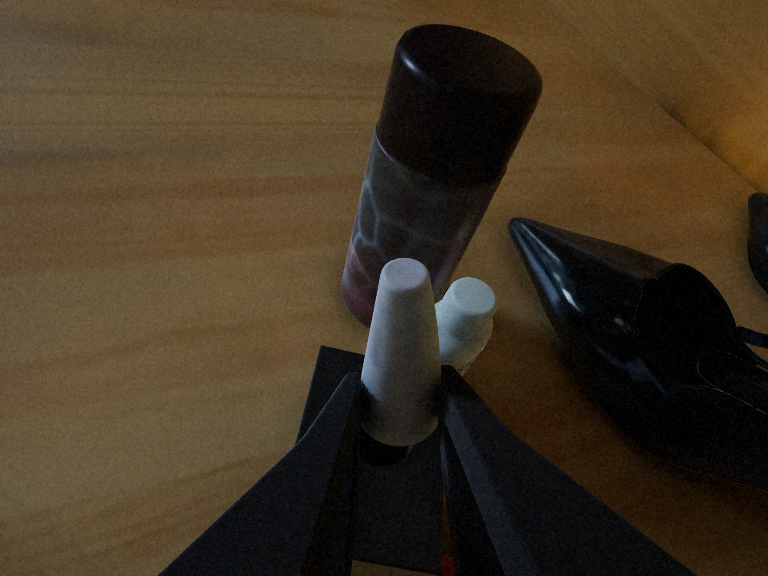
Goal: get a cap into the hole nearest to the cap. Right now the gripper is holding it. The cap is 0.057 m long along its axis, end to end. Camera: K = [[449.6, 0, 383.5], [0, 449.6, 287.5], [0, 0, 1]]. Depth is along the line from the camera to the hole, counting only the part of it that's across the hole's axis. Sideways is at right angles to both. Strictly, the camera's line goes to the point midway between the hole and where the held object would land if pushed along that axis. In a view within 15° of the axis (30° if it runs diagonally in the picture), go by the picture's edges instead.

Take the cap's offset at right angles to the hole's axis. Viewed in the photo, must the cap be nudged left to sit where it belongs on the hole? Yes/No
Yes
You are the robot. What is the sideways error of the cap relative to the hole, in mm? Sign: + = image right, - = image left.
+2.3 mm
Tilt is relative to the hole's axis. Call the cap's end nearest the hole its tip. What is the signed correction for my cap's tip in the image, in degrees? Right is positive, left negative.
-11°
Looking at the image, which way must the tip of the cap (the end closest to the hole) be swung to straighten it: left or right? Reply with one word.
left
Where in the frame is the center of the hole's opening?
(378, 429)
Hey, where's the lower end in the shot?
(398, 408)
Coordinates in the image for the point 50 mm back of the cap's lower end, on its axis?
(404, 295)
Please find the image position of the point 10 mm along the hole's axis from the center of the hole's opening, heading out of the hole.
(384, 416)
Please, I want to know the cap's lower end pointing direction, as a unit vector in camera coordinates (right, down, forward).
[0.00, 0.64, 0.76]
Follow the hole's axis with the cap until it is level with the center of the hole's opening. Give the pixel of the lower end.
(383, 435)
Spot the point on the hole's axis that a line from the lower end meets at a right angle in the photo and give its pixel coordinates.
(392, 401)
